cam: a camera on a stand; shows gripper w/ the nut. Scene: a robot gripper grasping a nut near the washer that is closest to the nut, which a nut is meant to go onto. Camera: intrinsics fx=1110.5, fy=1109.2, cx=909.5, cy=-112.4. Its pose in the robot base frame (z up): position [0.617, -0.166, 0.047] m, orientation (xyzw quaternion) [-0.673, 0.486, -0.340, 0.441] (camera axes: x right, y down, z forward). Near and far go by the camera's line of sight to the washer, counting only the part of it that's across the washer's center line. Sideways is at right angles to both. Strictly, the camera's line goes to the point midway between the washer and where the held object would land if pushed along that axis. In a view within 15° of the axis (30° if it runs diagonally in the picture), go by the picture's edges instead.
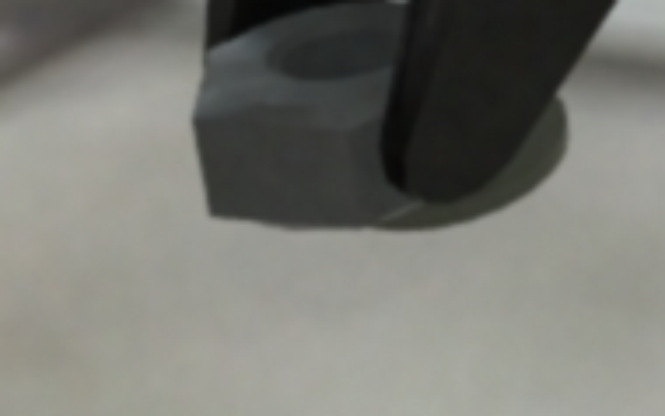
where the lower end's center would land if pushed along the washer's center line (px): [363, 181]
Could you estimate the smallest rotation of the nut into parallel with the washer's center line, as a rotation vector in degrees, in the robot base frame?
[1, -4, 0]
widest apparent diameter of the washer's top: 261 px
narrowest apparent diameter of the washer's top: 127 px
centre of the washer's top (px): [442, 129]
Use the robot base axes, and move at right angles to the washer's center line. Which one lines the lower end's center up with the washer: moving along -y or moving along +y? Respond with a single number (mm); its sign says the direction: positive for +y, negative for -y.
-0.9
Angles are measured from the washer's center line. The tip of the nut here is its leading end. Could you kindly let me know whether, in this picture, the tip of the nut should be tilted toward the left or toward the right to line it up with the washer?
The tip should be tilted toward the right.
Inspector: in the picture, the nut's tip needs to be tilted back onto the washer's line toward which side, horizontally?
Right
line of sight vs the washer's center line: 57.6 degrees
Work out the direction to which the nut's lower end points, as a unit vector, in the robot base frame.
[-0.07, -0.01, -1.00]
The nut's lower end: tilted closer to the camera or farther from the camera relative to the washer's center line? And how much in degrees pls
3.3 degrees closer
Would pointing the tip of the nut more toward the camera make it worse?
Yes
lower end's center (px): [360, 163]
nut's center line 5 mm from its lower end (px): [350, 92]
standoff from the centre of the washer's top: 1.3 mm
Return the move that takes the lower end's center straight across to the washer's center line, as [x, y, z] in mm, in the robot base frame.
[6.3, -0.9, 0.0]
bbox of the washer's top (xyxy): [309, 67, 565, 205]
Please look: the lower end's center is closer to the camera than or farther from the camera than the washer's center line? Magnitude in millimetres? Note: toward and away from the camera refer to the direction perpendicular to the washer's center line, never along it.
3.8 mm closer
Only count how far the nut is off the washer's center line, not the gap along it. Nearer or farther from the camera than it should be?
nearer
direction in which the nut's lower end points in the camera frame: [-0.04, 0.95, 0.31]
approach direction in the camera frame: [-0.03, 0.92, 0.38]
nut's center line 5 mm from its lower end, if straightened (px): [347, 95]
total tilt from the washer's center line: 4.1 degrees
